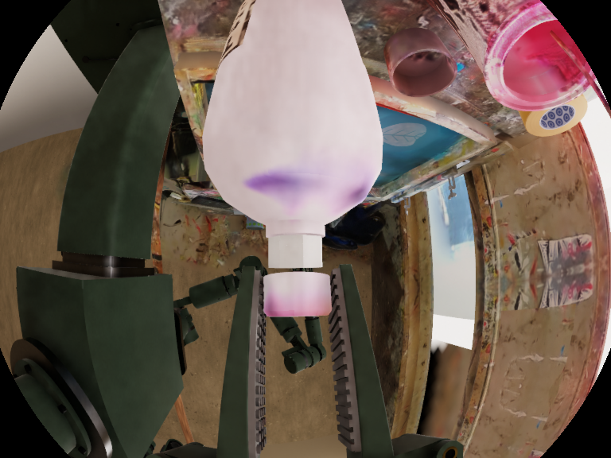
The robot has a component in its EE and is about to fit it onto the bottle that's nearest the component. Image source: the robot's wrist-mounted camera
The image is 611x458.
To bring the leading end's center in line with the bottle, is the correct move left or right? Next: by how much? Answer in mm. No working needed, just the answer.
0 mm
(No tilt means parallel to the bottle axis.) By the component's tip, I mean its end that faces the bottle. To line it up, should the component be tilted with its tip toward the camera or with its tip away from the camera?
Tilt it 13.7° with its tip toward the camera.
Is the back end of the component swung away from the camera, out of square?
No
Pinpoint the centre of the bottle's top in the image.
(296,267)
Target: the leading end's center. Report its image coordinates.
(296,278)
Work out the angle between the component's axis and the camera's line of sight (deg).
79.8
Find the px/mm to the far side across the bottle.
0.0
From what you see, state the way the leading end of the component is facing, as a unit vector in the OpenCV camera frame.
[-0.03, -0.92, 0.39]
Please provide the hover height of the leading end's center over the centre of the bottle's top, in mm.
4
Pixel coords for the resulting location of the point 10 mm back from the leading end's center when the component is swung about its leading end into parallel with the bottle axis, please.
(297,301)
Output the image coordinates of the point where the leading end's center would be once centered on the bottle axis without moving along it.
(296,278)
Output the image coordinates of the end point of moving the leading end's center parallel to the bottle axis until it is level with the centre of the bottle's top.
(296,267)
